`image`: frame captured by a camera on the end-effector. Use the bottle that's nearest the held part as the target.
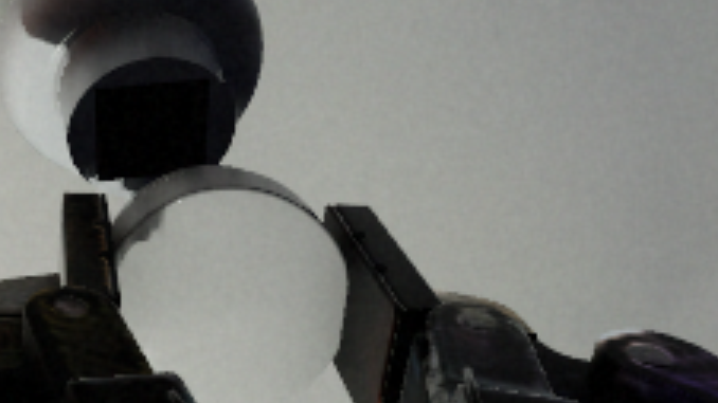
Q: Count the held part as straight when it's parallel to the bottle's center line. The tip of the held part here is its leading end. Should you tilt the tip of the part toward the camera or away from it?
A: toward
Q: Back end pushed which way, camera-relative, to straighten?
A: Away from the camera.
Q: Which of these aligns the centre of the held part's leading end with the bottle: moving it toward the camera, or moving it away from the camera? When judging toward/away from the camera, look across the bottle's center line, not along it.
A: toward
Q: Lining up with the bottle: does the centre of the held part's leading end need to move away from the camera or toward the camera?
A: toward
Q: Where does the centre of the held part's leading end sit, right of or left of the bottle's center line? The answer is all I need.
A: right
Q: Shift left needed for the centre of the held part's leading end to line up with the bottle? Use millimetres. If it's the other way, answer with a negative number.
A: 1.7
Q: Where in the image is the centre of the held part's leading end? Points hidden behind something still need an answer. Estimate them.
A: x=207, y=267
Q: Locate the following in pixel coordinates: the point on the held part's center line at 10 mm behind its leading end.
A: x=217, y=290
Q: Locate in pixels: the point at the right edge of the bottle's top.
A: x=235, y=103
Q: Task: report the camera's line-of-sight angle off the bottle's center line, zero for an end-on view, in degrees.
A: 35.9
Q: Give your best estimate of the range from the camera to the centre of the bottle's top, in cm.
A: 18.7 cm
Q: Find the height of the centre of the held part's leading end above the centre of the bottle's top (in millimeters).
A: 27.8
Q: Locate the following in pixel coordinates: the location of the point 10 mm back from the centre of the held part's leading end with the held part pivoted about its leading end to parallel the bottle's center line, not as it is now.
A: x=221, y=308
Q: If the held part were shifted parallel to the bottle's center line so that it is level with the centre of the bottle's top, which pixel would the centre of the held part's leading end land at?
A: x=174, y=171
